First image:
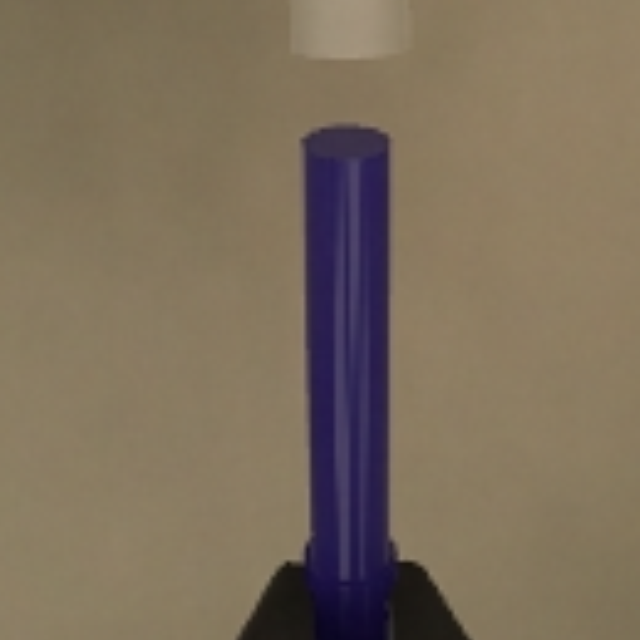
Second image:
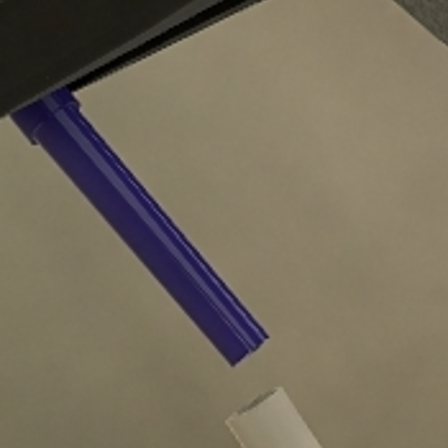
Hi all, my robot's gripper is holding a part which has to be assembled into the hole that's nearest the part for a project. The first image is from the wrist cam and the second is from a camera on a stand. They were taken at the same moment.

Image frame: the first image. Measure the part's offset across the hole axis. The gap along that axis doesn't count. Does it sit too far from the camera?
No.

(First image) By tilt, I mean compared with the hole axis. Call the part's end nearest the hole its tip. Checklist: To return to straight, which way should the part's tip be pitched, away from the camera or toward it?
The tip should be pitched 9° away from the camera.

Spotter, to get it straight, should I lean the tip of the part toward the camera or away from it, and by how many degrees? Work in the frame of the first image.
Away from the camera, 9°
